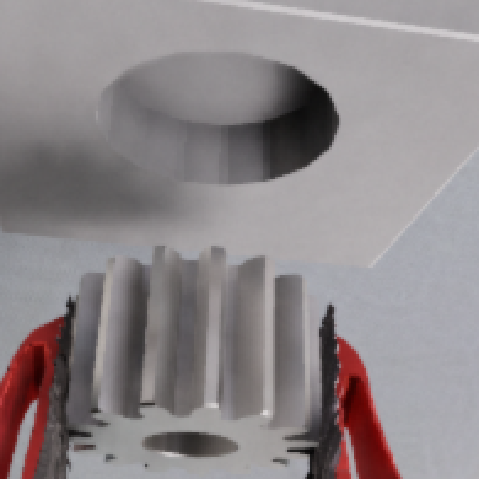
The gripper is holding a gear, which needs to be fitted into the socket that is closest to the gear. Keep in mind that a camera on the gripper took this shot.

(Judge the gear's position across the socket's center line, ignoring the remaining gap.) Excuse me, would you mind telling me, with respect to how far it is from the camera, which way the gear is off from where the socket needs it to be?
Too far from the camera
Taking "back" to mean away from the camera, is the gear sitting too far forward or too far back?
too far back
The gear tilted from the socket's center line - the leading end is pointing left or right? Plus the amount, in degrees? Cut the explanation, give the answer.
0°
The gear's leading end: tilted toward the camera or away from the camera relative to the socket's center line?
away
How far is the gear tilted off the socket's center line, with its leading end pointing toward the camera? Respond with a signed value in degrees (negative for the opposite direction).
-5
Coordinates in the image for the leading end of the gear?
(197,302)
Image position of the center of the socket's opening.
(217,127)
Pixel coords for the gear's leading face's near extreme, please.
(199,243)
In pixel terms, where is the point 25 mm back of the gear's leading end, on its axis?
(190,442)
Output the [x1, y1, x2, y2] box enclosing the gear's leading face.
[76, 244, 317, 347]
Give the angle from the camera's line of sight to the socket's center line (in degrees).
57°
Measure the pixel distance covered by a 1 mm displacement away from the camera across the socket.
2.9
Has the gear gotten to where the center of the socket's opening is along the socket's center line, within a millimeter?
no
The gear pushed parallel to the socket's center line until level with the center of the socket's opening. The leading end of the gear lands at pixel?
(205,133)
